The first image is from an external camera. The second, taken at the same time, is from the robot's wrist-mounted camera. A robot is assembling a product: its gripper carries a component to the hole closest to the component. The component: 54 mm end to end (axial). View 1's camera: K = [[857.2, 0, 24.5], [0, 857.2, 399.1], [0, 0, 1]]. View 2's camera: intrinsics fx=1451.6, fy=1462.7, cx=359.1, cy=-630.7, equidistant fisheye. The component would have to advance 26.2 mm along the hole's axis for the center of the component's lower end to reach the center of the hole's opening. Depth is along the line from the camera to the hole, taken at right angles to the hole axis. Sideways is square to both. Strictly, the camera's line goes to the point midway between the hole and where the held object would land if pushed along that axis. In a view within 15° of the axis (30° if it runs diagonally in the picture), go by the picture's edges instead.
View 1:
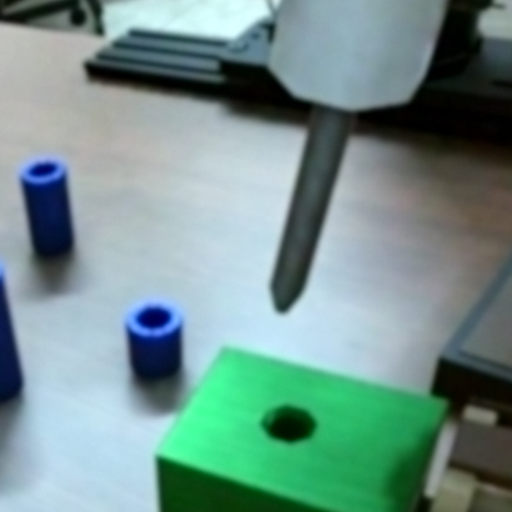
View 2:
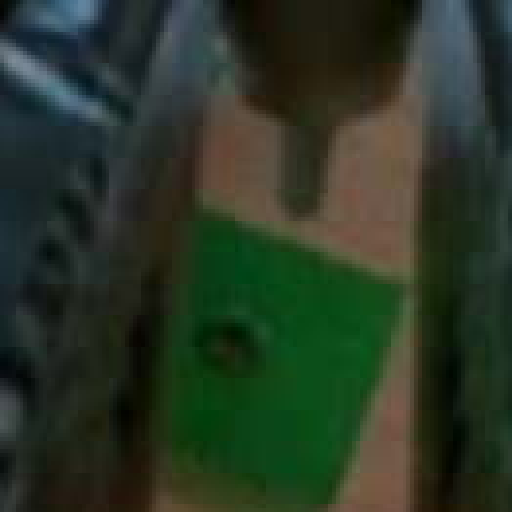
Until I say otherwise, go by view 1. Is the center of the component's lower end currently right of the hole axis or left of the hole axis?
Left

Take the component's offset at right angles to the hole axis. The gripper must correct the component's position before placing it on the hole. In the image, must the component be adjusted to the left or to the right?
To the right

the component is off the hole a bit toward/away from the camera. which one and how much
toward, 5.8 mm

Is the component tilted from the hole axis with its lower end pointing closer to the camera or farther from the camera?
Farther

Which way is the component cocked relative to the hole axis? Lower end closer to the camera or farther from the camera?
Farther
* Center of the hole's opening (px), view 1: (288, 423)
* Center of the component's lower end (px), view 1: (281, 311)
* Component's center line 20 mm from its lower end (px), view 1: (317, 176)
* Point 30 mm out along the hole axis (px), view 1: (302, 261)
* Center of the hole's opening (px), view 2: (232, 341)
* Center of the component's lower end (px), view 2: (299, 214)
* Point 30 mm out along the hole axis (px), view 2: (279, 256)
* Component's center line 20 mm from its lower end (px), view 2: (309, 119)
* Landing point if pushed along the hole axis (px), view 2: (256, 294)
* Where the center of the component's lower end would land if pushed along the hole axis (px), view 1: (271, 450)
